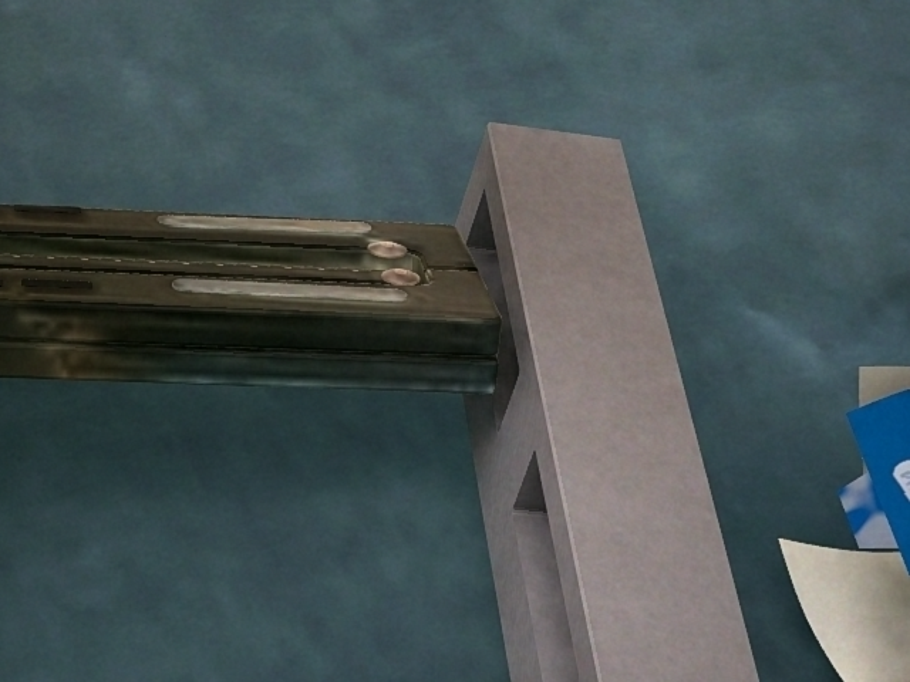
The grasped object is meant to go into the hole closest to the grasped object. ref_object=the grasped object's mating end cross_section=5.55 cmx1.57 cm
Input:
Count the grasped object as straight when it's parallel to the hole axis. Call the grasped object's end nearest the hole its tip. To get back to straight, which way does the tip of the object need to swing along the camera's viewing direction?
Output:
Away from the camera
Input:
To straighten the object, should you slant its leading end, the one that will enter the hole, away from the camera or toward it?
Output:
away
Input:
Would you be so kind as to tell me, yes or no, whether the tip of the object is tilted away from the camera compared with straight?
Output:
No
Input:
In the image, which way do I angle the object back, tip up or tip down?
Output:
Tip down
